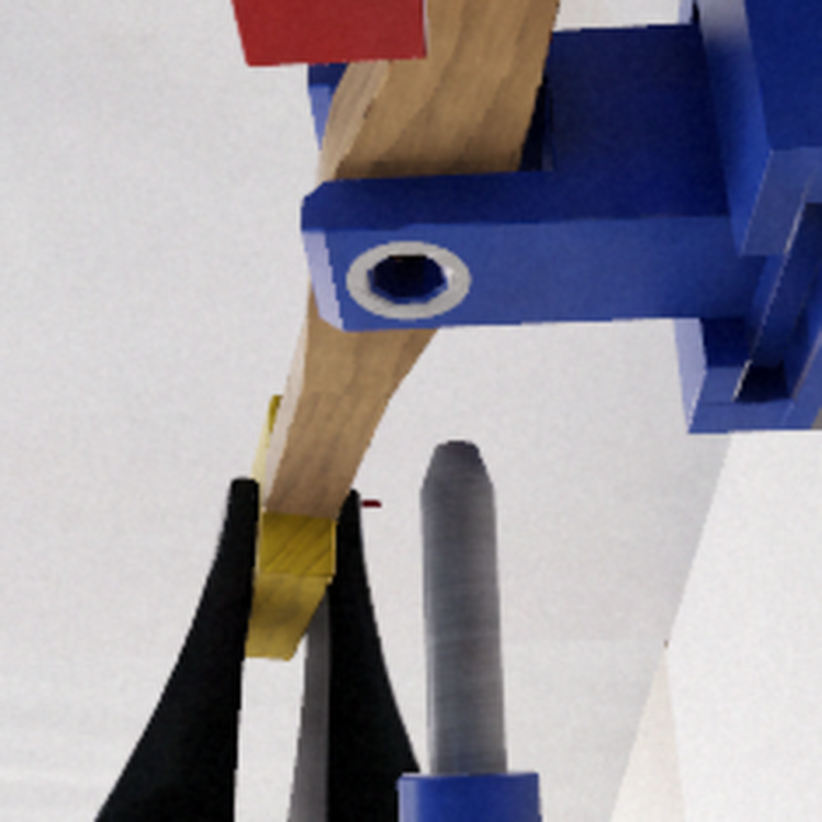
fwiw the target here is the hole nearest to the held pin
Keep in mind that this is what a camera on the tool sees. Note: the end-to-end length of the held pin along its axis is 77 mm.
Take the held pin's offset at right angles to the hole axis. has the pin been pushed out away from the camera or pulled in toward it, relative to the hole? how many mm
pulled in toward the camera, 6 mm

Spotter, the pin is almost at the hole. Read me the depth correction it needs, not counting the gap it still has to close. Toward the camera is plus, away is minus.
-6 mm

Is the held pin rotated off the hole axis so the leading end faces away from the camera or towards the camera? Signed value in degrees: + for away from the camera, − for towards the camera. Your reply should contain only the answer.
-15

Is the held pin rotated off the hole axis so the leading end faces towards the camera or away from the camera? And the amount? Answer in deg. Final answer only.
15° towards
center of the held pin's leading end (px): (455, 445)
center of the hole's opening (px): (408, 281)
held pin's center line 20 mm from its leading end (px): (462, 633)
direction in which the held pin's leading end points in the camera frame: [-0.03, -0.98, 0.17]
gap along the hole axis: 26 mm
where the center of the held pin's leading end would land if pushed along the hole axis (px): (448, 245)
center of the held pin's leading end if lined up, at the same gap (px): (411, 475)
